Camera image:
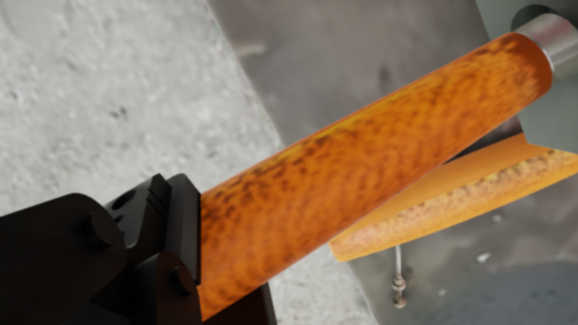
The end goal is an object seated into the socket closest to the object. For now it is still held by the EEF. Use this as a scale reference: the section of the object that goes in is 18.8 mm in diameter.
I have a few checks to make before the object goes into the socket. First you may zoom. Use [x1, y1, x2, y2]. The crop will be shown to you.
[278, 0, 578, 300]
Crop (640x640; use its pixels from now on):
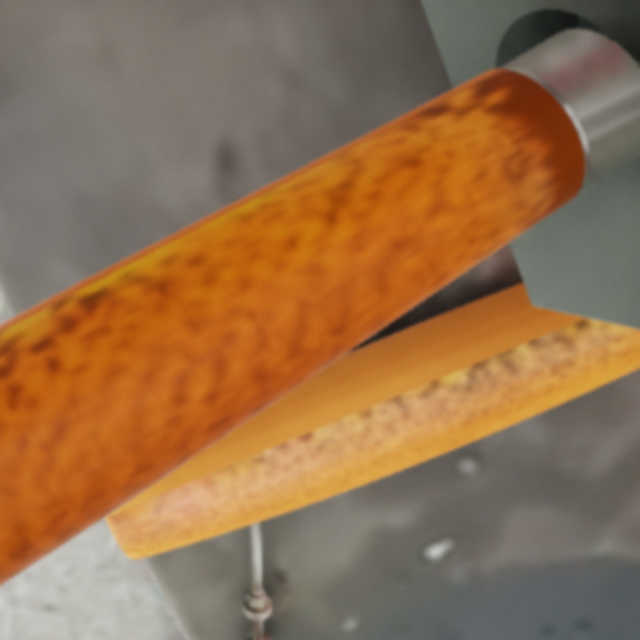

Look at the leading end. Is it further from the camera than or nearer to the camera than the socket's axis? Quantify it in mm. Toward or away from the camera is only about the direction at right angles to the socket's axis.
nearer, 13.2 mm

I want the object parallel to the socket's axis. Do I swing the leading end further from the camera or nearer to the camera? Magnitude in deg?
further, 6°

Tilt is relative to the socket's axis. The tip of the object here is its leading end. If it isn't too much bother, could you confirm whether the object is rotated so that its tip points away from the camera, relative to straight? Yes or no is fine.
No
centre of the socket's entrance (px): (564, 93)
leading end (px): (607, 88)
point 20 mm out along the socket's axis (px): (442, 166)
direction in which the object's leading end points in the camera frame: [0.86, -0.51, -0.04]
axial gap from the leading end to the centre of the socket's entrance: 5.4 mm
